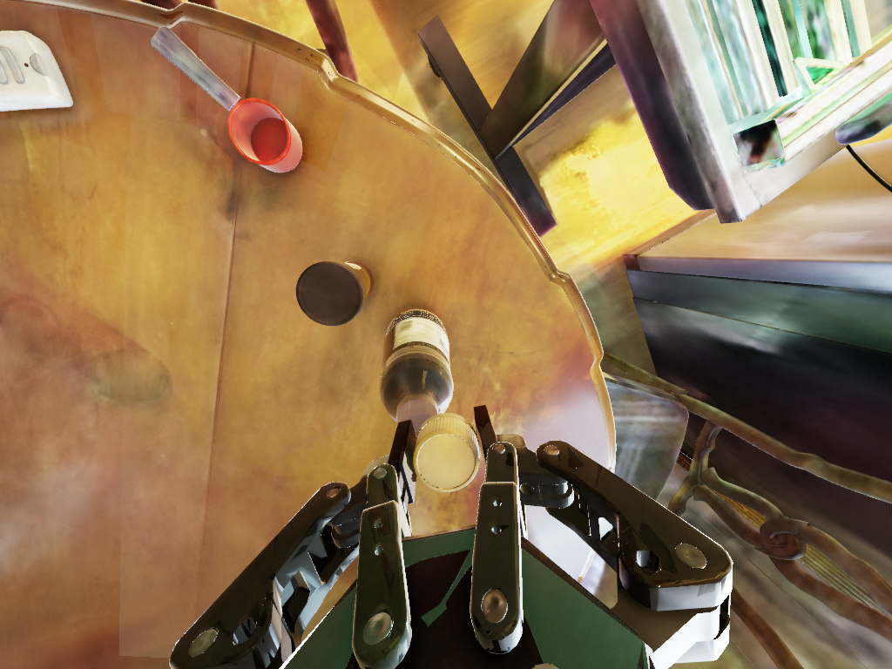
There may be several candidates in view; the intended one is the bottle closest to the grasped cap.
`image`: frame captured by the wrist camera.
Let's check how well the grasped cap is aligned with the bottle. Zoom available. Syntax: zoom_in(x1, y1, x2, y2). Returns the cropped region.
zoom_in(350, 320, 520, 490)
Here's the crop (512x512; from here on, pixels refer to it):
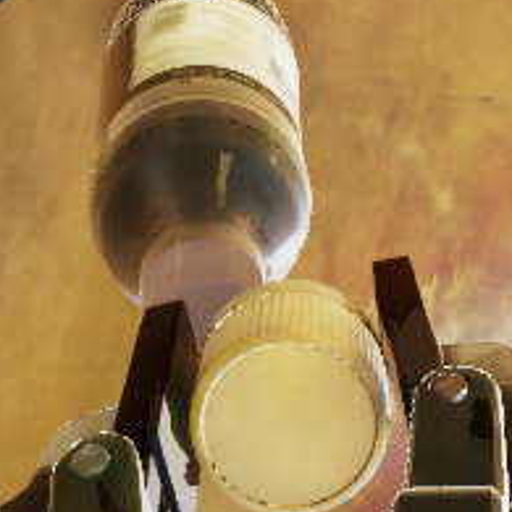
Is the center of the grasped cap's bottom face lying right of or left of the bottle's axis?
right
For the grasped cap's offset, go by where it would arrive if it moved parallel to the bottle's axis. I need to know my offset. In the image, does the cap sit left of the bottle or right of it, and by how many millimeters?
Right of it, 14.0 mm
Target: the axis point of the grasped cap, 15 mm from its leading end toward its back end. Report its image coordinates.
(291, 413)
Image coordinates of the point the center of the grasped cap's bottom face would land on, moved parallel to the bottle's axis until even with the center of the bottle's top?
(285, 335)
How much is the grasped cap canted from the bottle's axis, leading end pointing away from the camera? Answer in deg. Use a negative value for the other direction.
8
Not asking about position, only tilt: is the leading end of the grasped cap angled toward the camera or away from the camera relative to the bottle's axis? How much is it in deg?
away, 8°
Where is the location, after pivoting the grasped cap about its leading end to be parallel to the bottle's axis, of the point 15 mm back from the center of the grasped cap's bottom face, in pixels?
(301, 423)
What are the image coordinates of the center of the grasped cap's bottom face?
(291, 367)
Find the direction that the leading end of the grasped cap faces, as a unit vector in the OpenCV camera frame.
[0.01, -0.14, 0.99]
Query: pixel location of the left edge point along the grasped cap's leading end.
(198, 376)
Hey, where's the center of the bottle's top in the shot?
(211, 340)
